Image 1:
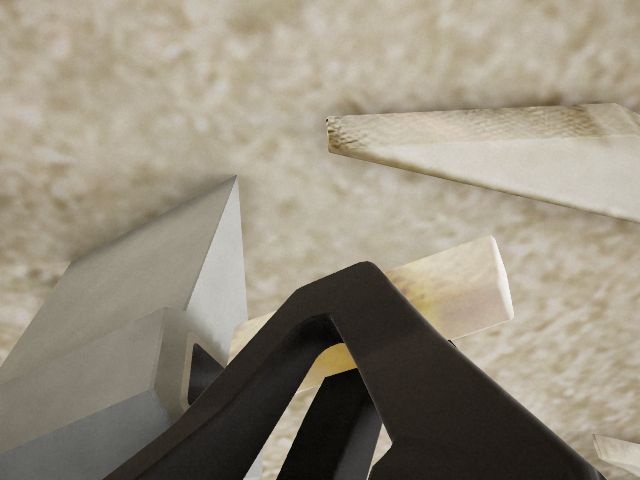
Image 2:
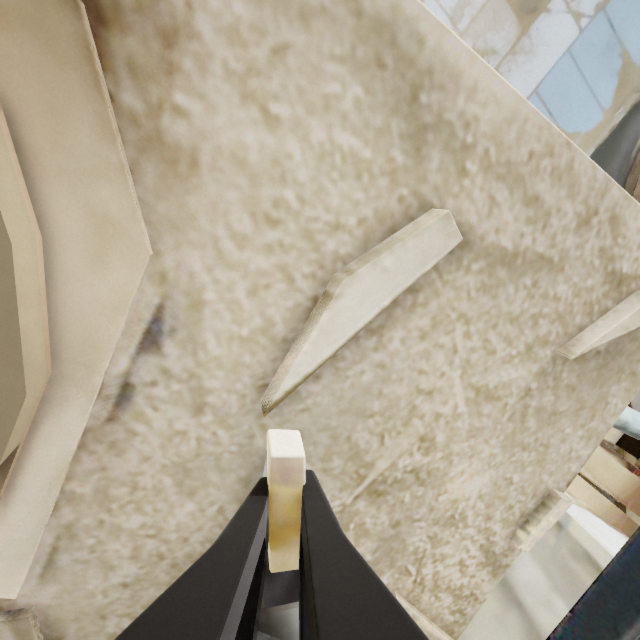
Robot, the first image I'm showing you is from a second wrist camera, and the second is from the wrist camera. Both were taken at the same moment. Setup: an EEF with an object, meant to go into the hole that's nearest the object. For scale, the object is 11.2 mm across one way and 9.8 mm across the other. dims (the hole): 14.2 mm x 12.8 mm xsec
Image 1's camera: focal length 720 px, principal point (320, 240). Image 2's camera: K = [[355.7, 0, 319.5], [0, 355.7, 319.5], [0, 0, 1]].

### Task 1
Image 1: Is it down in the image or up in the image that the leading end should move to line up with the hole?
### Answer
down
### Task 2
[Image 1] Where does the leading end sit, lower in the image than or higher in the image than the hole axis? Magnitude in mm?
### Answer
higher, 2 mm
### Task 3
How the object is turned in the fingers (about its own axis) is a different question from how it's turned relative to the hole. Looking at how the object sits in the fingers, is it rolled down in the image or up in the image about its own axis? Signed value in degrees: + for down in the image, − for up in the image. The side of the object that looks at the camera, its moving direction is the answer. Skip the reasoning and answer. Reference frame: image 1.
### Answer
+9
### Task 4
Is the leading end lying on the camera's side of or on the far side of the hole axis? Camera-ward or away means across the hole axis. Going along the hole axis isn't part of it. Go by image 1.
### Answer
far side
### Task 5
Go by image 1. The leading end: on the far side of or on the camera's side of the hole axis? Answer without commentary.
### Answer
far side
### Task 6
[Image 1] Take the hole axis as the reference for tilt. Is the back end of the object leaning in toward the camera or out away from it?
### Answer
toward
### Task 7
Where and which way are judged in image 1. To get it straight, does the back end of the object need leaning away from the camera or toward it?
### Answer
Away from the camera
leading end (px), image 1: (245, 366)
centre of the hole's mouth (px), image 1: (215, 393)
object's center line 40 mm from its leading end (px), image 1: (462, 290)
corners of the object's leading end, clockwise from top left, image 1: (230, 325), (267, 362), (260, 407), (220, 370)
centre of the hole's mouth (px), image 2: (285, 581)
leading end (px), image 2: (286, 556)
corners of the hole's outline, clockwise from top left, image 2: (260, 565), (304, 557), (312, 598), (263, 609)
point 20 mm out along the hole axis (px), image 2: (285, 531)
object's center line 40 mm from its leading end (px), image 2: (286, 460)
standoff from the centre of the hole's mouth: 5 mm
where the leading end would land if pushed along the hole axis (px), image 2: (286, 568)
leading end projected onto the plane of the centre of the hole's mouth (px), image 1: (220, 376)
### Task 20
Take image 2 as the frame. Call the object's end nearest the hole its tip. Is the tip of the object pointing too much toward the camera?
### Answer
No
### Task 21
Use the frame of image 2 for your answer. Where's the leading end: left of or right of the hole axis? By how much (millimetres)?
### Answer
0 mm
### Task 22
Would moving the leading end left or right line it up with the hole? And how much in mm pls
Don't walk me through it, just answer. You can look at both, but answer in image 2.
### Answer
0 mm
